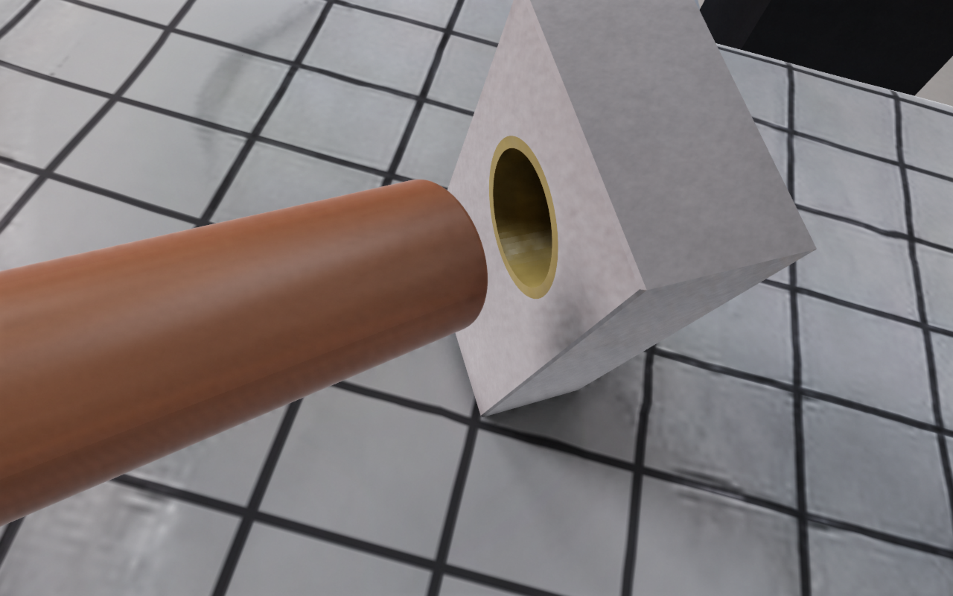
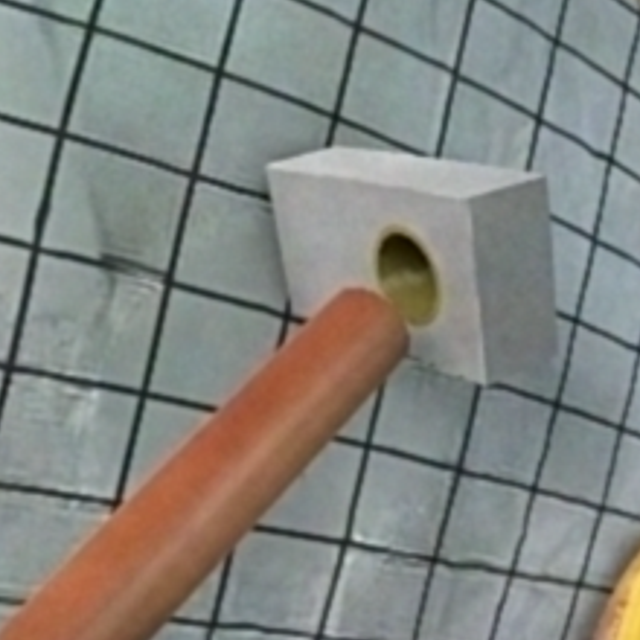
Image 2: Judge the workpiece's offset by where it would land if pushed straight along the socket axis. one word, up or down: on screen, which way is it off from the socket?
down

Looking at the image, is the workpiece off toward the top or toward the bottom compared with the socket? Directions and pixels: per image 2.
It's off toward the bottom of the image.

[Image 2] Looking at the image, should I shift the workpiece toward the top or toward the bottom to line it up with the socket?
Shift it toward the top of the image.

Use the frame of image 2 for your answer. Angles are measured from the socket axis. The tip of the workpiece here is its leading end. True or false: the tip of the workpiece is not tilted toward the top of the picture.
False

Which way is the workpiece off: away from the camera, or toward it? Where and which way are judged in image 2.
toward

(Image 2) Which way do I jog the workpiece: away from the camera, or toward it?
away

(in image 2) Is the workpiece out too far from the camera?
No

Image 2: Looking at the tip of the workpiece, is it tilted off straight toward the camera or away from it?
Away

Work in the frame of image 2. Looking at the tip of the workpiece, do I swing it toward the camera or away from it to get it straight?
Toward

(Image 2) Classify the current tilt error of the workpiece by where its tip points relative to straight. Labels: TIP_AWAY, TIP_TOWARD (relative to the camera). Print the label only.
TIP_AWAY
